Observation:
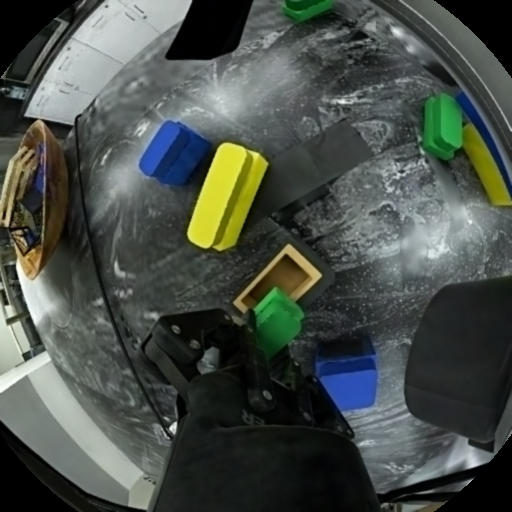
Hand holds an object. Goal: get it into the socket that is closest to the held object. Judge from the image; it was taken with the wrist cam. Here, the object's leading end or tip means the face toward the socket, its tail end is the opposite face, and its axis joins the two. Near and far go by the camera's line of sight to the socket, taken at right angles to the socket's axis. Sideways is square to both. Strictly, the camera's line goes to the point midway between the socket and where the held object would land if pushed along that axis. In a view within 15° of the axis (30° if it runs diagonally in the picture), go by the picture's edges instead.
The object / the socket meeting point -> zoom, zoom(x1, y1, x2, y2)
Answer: zoom(170, 210, 370, 410)
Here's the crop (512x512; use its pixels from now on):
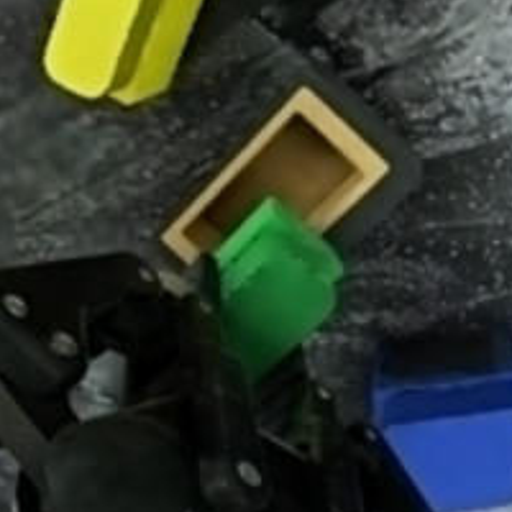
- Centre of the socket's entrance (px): x=268, y=206
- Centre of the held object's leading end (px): x=242, y=285
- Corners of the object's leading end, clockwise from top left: x=270, y=194, x=336, y=250, x=216, y=363, x=152, y=316
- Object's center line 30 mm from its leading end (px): x=244, y=328
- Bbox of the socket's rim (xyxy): [179, 109, 366, 290]
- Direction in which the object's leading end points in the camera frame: [0.01, -0.16, 0.99]
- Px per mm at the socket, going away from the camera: 2.7
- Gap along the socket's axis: 9.0 mm
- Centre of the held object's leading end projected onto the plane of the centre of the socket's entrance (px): x=248, y=274

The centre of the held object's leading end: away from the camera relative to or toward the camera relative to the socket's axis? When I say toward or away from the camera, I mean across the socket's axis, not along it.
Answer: Away

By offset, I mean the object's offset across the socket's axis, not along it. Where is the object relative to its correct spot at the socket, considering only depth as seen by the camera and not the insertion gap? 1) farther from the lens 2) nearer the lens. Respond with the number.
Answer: 1

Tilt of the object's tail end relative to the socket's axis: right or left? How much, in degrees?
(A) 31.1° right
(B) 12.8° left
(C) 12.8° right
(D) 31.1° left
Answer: C

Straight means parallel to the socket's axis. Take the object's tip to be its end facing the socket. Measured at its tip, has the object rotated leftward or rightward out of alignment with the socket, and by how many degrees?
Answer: Leftward, 12.8°

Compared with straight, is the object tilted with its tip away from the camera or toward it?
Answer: It's tilted with its tip away from the camera.
